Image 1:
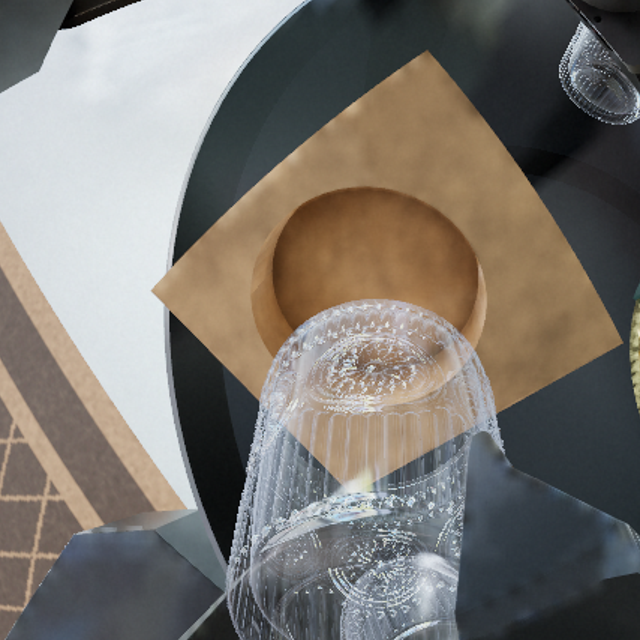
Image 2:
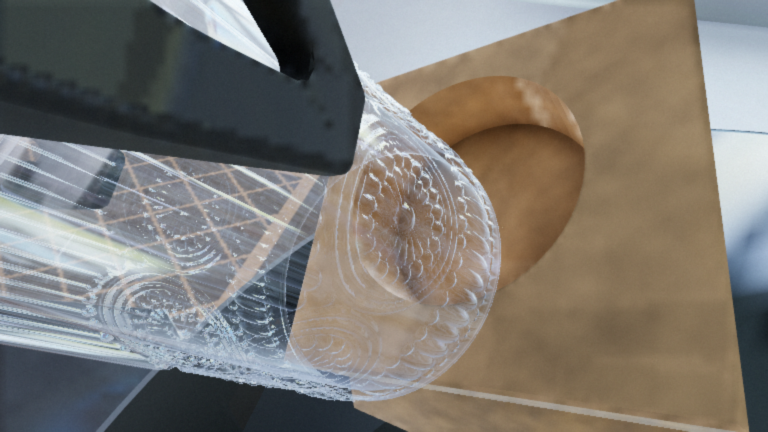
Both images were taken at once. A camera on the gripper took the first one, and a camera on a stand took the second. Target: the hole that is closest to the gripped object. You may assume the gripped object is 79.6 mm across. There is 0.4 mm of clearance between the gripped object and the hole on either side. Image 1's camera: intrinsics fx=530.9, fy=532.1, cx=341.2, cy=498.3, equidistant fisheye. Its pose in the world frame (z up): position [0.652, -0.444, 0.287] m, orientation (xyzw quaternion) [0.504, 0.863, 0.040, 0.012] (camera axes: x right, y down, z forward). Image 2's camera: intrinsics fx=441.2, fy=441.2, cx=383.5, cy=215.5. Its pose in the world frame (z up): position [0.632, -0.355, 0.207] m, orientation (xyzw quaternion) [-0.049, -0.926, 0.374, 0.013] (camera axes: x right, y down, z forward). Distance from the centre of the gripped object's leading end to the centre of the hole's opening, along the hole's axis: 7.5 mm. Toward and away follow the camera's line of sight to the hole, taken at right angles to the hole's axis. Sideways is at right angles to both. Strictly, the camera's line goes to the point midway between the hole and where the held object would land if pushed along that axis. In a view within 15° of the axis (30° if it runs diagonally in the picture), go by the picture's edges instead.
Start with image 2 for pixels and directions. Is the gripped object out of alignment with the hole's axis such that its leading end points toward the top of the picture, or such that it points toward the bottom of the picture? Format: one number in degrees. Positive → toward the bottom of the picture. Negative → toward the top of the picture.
-1
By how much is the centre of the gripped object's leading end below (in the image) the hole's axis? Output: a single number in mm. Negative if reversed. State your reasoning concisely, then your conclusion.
Leading end at (376, 262), hole at (450, 181)
Gap along the axis ≈ 7.5 mm
Pushed straight in, it lands at (390, 270)
Its miss has a component of 107.3 px toward the bottom of the picture
Scale that way ≈ 3.13 px/mm
Offset = 107.3 / 3.13 = 34.3 mm
Answer: 34.3
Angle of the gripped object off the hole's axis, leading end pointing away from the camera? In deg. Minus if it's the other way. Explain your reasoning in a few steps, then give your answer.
If it were straight, the gripped object would be seen about 42° from end-on
It's seen about 37° from end-on
Its rear end leans 42 - 37 = 5° nearer to the camera, so its leading end points further from the camera
Answer: 5
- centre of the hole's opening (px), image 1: (366, 304)
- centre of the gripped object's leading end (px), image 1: (376, 403)
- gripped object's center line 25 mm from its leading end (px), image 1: (377, 443)
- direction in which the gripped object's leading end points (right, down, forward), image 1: [0.05, -0.65, 0.76]
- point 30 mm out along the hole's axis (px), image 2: (399, 130)
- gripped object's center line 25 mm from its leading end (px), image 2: (325, 236)
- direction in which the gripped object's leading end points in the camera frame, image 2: [0.53, 0.35, 0.77]
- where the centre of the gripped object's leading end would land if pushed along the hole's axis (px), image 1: (378, 392)
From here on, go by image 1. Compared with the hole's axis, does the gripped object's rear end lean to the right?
yes
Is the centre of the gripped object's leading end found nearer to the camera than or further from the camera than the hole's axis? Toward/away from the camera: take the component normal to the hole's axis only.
further
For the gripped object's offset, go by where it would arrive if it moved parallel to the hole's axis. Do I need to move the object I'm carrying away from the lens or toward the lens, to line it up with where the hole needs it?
I need to move it toward the lens.
